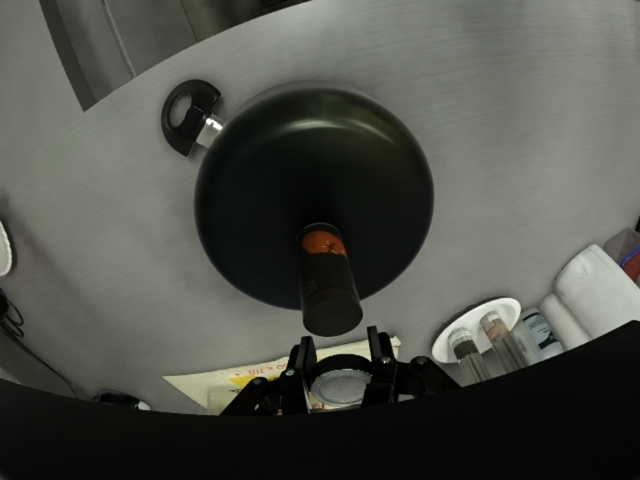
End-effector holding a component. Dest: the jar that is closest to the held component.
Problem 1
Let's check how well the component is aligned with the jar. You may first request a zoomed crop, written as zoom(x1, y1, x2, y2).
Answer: zoom(280, 280, 420, 420)
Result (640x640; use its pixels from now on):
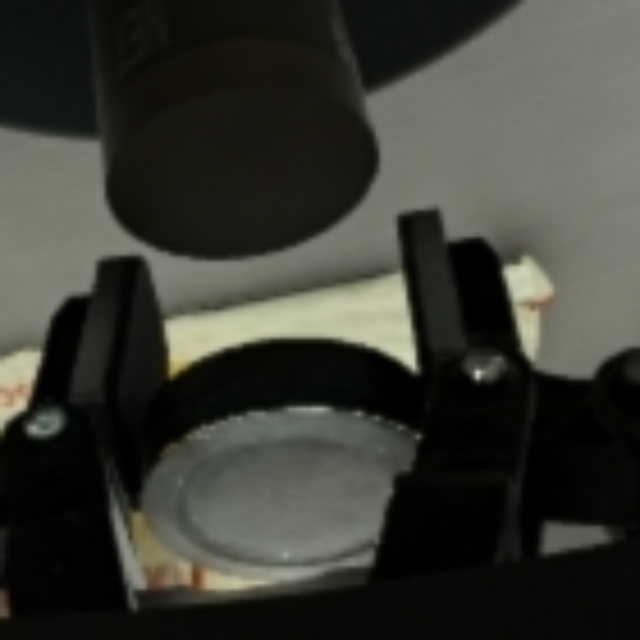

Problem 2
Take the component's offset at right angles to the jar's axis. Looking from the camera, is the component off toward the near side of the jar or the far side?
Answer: Far side

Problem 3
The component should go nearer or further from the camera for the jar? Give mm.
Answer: Nearer, 14.2 mm.

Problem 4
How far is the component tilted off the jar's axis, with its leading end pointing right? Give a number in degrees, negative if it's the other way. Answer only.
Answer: 6

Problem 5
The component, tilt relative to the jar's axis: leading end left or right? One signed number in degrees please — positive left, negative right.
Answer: -6

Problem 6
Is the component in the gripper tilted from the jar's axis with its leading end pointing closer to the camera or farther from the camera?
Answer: farther

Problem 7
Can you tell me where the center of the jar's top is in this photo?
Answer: (243, 181)

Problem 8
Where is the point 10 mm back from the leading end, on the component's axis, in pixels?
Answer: (293, 488)

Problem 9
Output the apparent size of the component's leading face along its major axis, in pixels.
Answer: 294 px

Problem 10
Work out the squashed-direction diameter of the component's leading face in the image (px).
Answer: 172 px

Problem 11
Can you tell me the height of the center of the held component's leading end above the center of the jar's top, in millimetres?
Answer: 34.2 mm

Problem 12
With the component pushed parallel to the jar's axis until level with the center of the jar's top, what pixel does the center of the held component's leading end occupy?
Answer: (252, 237)

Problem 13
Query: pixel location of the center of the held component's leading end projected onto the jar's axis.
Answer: (282, 381)

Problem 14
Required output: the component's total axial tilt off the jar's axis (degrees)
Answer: 11°
